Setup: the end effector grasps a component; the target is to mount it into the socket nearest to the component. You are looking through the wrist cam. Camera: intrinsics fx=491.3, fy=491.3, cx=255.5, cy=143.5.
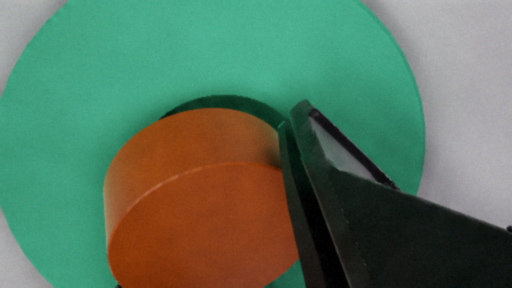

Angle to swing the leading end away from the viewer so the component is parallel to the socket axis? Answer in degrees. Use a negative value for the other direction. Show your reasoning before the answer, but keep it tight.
Leading end at [201, 184]
10 mm back along its center line: [211, 222]
If it were straight, that would be at [203, 211]
The difference has a component of 13.8 px away from the viewer
At about 4.89 px/mm, that's 13.8 / 4.89 = 2.8 mm
Its tail end leans asin(2.8 / 10) = 16° that way, so its leading end points toward the viewer
=> 16
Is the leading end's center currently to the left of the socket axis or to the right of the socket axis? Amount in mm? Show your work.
Leading end at [201, 184], socket at [222, 179]
Gap along the axis ≈ 7.8 mm
Pushed straight in, it lands at [199, 167]
Its miss has a component of 21.4 px to the left
Scale that way ≈ 4.81 px/mm
Offset = 21.4 / 4.81 = 4.4 mm
=> 4.4 mm left
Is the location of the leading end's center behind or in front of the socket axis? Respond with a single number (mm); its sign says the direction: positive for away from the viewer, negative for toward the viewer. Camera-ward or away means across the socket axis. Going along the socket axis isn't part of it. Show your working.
Leading end at [201, 184], socket at [222, 179]
Gap along the axis ≈ 7.8 mm
Pushed straight in, it lands at [199, 167]
Its miss has a component of 15.4 px toward the viewer
Scale that way ≈ 4.28 px/mm
Offset = 15.4 / 4.28 = 3.6 mm
=> -3.6
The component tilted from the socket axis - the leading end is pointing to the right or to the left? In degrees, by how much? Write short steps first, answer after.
Leading end at [201, 184]
10 mm back along its center line: [211, 222]
If it were straight, that would be at [203, 211]
The difference has a component of 6.7 px to the right
At about 5.73 px/mm, that's 6.7 / 5.73 = 1.2 mm
Its tail end leans asin(1.2 / 10) = 7° that way, so its leading end points to the left
=> 7° left
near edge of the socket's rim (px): [212, 95]
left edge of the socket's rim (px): [133, 192]
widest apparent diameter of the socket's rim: 178 px
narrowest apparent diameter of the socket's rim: 157 px
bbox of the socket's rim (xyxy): [131, 94, 308, 253]
